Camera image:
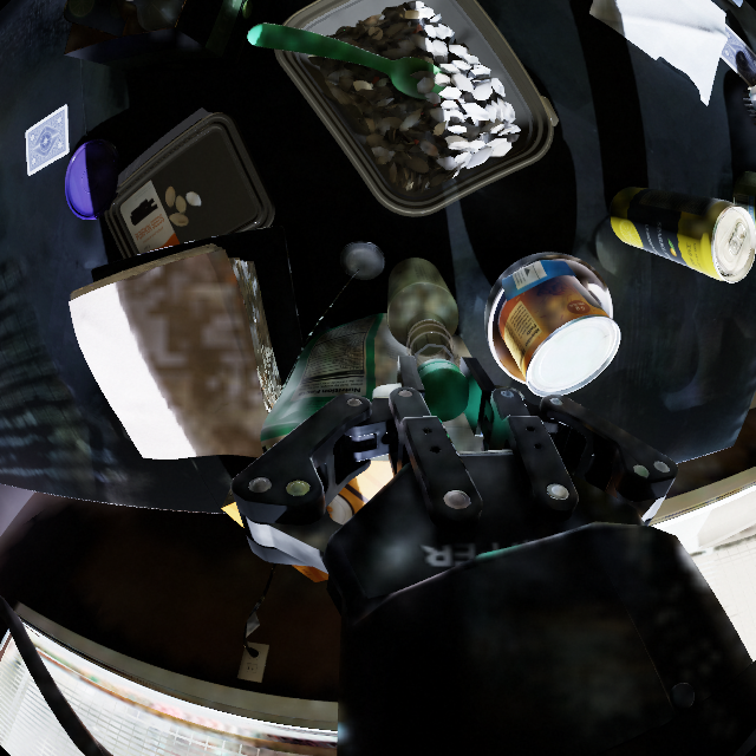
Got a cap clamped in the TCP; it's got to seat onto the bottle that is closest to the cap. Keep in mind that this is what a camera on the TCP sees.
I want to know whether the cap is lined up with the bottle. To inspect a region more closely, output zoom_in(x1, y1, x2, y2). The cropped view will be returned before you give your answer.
zoom_in(370, 330, 490, 450)
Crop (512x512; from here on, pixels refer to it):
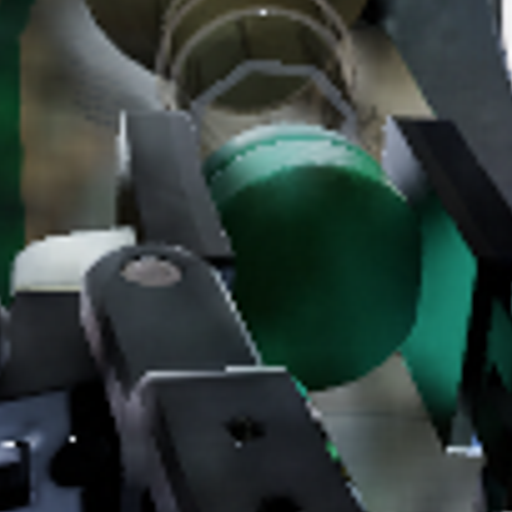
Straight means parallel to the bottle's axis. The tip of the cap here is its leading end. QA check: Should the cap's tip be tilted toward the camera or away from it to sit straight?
The tip should be tilted 10° toward the camera.
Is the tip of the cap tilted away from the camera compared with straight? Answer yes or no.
yes
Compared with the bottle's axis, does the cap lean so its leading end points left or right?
left
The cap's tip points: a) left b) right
a
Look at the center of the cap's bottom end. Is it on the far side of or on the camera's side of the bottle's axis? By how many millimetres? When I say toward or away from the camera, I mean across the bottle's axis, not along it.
5.7 mm to the far side
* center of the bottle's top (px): (271, 138)
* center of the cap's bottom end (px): (284, 230)
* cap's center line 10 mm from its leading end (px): (300, 260)
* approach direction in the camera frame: [0.04, -0.49, 0.87]
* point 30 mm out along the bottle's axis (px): (299, 273)
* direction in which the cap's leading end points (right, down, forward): [-0.02, -0.30, 0.95]
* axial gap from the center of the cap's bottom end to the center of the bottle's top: 11.6 mm
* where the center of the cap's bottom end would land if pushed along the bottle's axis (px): (274, 181)
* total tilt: 12 degrees
